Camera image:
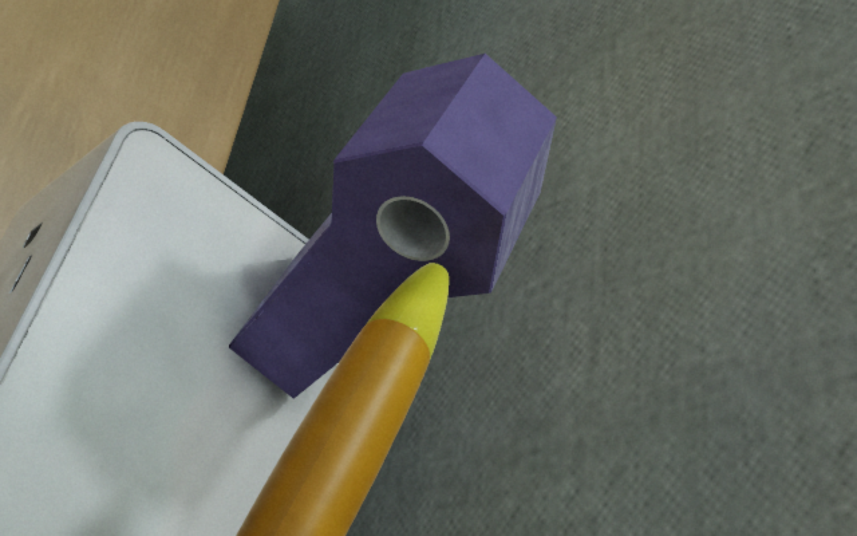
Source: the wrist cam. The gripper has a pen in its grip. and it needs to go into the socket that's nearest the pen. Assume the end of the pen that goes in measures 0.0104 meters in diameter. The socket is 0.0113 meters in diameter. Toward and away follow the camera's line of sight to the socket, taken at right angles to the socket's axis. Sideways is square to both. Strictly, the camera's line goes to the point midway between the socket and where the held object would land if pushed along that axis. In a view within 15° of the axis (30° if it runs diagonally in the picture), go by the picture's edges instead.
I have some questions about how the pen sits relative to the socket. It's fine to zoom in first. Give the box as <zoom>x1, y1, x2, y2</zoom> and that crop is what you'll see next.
<zoom>270, 170, 570, 470</zoom>
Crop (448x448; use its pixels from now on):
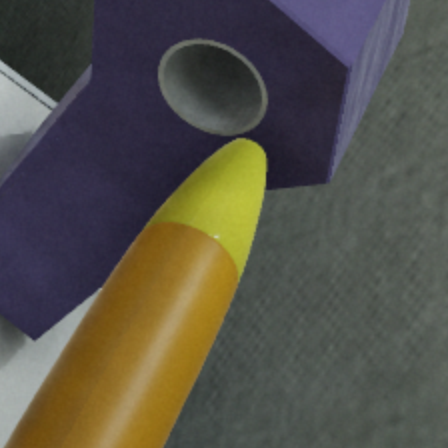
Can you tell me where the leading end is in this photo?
[248, 152]
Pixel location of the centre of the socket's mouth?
[212, 88]
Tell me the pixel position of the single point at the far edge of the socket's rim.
[193, 121]
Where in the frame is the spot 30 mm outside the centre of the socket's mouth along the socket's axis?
[95, 272]
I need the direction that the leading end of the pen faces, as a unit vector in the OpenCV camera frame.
[0.37, -0.66, 0.65]
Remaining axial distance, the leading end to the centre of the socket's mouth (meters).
0.006 m
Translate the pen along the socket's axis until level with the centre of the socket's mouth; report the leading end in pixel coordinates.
[267, 118]
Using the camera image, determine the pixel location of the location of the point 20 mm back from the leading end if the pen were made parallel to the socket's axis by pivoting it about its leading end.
[175, 279]
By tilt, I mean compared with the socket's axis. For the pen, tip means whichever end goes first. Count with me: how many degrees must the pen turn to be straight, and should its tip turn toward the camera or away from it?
5.3 degrees, away from the camera.
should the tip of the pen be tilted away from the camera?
yes
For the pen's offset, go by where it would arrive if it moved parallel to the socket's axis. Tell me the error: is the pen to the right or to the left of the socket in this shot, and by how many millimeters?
To the right, 7 millimeters
